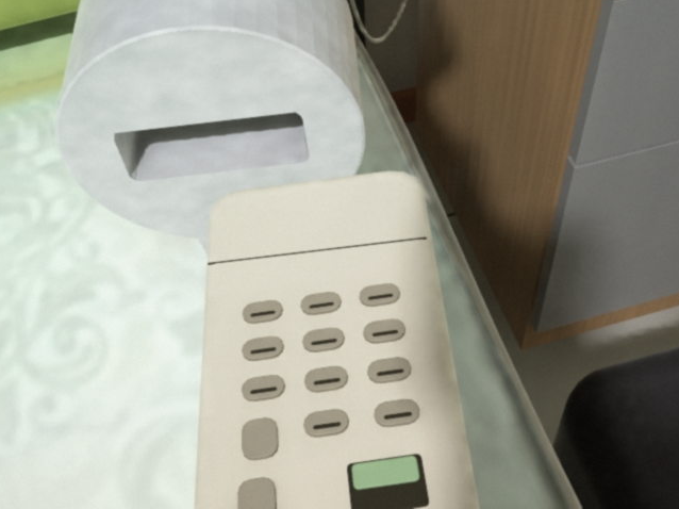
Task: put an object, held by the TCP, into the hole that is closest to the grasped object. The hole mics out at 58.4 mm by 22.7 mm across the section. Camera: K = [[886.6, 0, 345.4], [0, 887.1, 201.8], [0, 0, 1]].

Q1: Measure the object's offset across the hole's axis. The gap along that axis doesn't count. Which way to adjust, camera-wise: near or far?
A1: Far.

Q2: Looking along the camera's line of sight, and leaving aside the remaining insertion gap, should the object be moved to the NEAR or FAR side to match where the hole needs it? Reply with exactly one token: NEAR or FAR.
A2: FAR

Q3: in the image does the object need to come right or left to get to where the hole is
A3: left

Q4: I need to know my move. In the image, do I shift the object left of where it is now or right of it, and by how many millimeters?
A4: Left of it, 30.3 mm

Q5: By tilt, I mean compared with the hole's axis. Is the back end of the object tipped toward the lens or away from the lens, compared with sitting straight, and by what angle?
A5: Toward the lens, 5°

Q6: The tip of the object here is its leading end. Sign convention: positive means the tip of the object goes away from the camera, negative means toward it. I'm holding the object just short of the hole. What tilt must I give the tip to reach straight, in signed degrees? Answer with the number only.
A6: -5
